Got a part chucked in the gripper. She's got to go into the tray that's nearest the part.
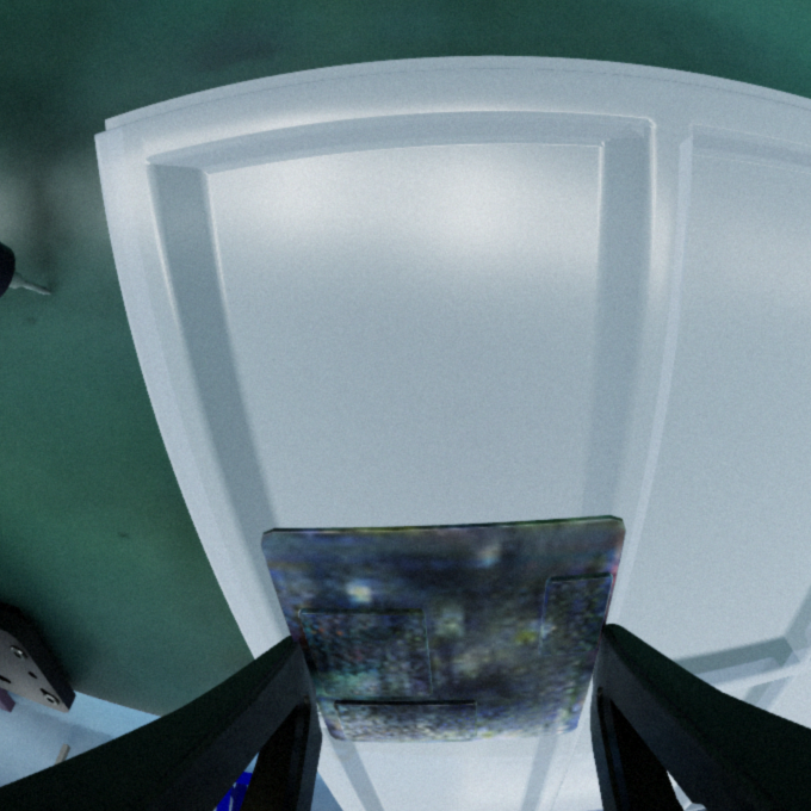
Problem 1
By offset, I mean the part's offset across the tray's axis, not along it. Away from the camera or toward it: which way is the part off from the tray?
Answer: away
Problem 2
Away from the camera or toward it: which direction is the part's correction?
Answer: Toward the camera.
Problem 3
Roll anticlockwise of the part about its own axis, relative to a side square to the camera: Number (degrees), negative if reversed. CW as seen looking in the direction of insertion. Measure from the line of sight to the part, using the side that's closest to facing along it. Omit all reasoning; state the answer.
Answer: +1
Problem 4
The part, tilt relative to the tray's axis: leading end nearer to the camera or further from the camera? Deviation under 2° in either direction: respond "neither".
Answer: further
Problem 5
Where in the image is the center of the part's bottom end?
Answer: [449, 658]
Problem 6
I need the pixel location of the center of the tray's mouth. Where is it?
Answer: [423, 540]
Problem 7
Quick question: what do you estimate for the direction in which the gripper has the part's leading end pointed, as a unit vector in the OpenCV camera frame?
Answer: [0.00, -0.45, 0.89]
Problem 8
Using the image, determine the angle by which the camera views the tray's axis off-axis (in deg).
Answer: 42
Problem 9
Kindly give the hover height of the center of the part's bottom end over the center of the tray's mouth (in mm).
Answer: 29.6
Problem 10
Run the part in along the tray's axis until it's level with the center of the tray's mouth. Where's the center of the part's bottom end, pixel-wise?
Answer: [446, 553]
